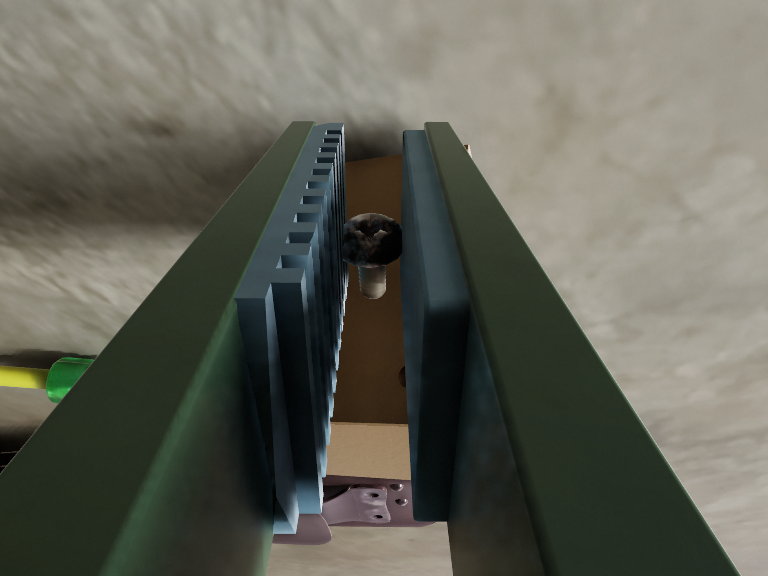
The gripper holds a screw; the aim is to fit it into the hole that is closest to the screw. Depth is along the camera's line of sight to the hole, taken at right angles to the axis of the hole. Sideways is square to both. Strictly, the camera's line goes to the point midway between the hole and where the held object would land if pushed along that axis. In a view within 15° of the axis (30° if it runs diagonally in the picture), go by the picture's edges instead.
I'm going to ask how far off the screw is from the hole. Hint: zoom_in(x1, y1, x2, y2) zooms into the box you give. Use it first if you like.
zoom_in(260, 200, 490, 430)
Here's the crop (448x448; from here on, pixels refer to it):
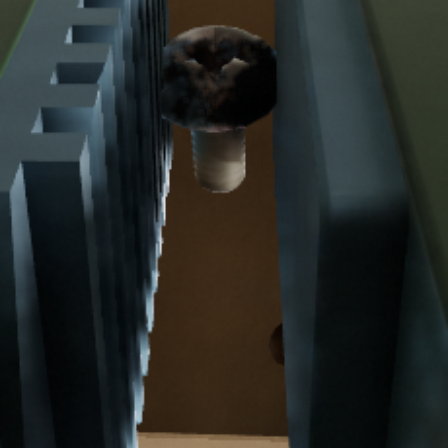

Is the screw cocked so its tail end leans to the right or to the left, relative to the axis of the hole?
right

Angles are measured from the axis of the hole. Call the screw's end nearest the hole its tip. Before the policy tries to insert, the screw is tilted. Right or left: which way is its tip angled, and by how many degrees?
Left, 15 degrees

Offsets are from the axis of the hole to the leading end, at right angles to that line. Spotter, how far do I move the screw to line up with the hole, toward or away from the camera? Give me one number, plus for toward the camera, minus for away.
+1.6 mm

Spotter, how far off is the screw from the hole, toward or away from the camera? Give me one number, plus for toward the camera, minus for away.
-1.6 mm

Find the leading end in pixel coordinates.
[220, 175]

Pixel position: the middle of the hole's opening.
[296, 341]

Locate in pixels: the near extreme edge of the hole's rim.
[307, 364]

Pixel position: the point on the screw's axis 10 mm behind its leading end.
[215, 88]

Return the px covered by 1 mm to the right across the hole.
10.2

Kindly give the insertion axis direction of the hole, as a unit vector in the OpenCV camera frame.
[0.29, 0.63, 0.72]

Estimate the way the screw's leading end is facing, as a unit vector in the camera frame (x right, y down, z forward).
[0.02, 0.66, 0.75]

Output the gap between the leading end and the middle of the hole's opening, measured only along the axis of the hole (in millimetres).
24.0

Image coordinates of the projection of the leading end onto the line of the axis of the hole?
[222, 190]

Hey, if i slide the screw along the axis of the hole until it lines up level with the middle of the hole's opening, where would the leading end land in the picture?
[294, 327]

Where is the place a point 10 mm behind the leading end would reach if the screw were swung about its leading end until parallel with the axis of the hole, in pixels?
[179, 92]

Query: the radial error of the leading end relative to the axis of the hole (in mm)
1.6
